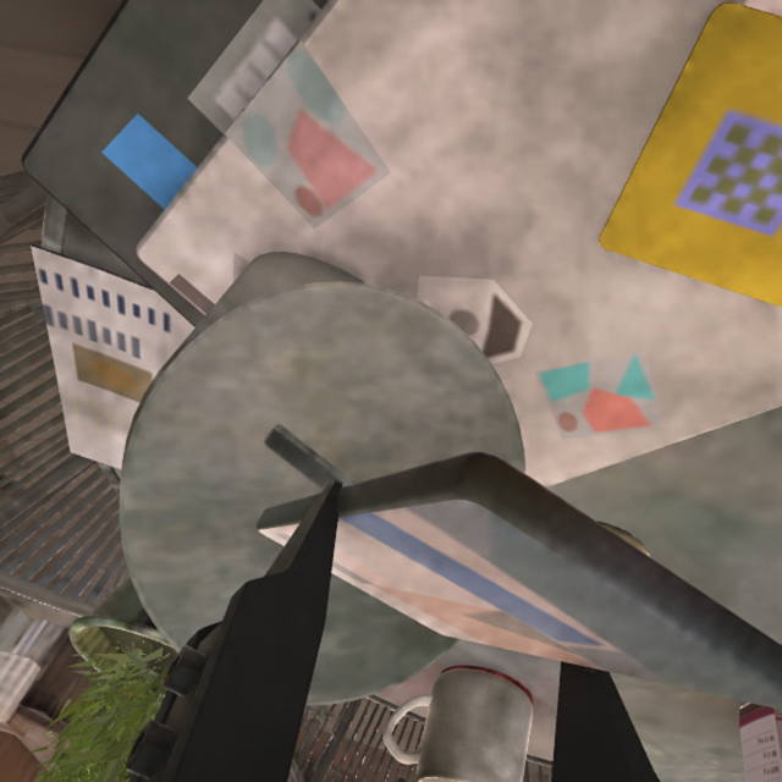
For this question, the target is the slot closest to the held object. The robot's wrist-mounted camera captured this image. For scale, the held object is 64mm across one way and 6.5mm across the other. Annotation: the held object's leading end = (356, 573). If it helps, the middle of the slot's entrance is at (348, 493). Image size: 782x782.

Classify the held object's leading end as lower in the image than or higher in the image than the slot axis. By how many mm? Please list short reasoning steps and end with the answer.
Leading end at (356, 573), slot at (348, 493)
Gap along the axis ≈ 27.9 mm
Pushed straight in, it lands at (327, 548)
Its miss has a component of 52.8 px toward the bottom of the picture
Scale that way ≈ 3.12 px/mm
Offset = 52.8 / 3.12 = 16.9 mm
Final answer: 16.9 mm lower

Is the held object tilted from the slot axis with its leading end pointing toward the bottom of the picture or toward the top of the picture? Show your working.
Leading end at (356, 573)
50 mm back along its center line: (445, 579)
If it were straight, that would be at (437, 644)
The difference has a component of 60.1 px toward the top of the picture
At about 4.81 px/mm, that's 60.1 / 4.81 = 12.5 mm
Its back end leans asin(12.5 / 50) = 14° that way, so its leading end points toward the bottom of the picture
Final answer: Down

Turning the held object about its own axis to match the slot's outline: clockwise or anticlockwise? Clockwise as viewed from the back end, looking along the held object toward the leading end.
Clockwise

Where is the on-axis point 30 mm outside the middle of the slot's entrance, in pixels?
(383, 512)
